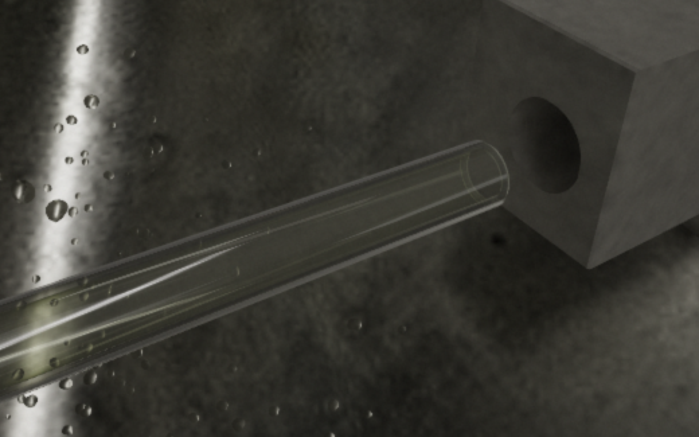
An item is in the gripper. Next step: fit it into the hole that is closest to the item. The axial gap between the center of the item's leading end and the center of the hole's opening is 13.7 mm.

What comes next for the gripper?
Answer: It's lined up and straight, so guide it straight in.

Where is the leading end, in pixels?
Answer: (486, 172)

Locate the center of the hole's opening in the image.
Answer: (543, 145)

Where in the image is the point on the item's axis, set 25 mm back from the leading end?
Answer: (348, 223)

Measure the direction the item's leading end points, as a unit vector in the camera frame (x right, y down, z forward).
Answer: [0.80, -0.26, 0.54]

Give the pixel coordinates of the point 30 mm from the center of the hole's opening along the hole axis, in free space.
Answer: (392, 203)

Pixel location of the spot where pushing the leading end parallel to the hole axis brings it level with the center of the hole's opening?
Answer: (551, 147)
